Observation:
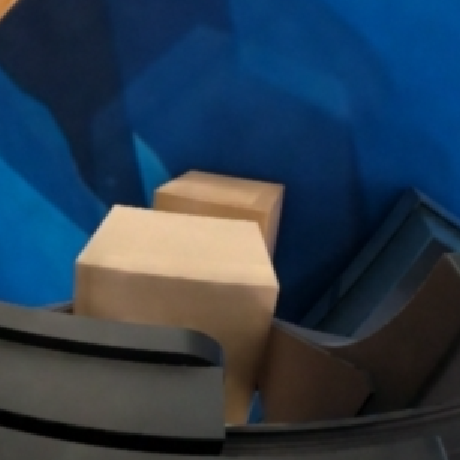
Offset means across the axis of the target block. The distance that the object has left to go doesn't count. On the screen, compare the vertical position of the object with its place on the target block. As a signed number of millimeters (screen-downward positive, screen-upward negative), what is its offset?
-3 mm
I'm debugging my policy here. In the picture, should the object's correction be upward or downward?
Downward
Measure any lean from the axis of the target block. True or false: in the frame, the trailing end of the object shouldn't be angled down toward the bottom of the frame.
True
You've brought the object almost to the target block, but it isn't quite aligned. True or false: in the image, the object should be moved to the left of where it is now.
True
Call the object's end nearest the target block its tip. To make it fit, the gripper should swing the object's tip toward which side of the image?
Right
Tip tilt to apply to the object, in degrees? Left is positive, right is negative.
-17°
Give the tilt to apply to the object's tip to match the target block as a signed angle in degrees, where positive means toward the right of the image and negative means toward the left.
+17°
